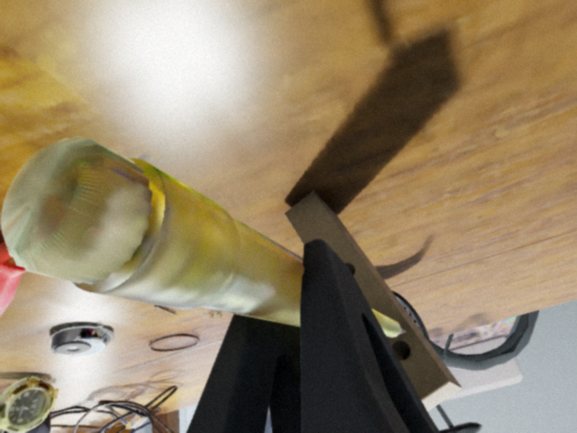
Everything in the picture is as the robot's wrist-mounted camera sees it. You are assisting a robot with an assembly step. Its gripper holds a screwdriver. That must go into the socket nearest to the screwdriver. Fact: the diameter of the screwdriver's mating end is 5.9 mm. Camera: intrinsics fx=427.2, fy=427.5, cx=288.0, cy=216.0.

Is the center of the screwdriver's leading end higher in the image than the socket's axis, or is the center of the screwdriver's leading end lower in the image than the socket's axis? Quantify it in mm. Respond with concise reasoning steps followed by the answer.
Leading end at (402, 332), socket at (400, 350)
Gap along the axis ≈ 1.4 mm
Pushed straight in, it lands at (403, 333)
Its miss has a component of 17.0 px up in the image
Scale that way ≈ 2.77 px/mm
Offset = 17.0 / 2.77 = 6.1 mm
Answer: higher, 6.1 mm

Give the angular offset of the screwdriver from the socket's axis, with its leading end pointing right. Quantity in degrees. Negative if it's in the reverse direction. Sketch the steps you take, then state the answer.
Leading end at (402, 332)
50 mm back along its center line: (361, 317)
If it were straight, that would be at (357, 301)
The difference has a component of 3.2 px right
At about 3.47 px/mm, that's 3.2 / 3.47 = 0.9 mm
Its tail end leans asin(0.9 / 50) = 1° that way, so its leading end points left
Answer: -1

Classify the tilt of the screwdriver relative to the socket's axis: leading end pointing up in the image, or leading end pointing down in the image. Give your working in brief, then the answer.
Leading end at (402, 332)
50 mm back along its center line: (361, 317)
If it were straight, that would be at (357, 301)
The difference has a component of 16.5 px down in the image
At about 3.59 px/mm, that's 16.5 / 3.59 = 4.6 mm
Its tail end leans asin(4.6 / 50) = 5° that way, so its leading end points up in the image
Answer: up

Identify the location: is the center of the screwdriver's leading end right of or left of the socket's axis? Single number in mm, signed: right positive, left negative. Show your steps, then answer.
Leading end at (402, 332), socket at (400, 350)
Gap along the axis ≈ 1.4 mm
Pushed straight in, it lands at (403, 333)
Its miss has a component of 4.6 px right
Scale that way ≈ 2.68 px/mm
Offset = 4.6 / 2.68 = 1.7 mm
Answer: 1.7

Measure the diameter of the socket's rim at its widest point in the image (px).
20 px

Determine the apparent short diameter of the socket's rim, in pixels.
19 px

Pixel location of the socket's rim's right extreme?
(410, 349)

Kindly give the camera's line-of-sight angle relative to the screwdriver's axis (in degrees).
13°

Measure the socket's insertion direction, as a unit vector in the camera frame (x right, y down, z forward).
[0.46, 0.39, 0.79]
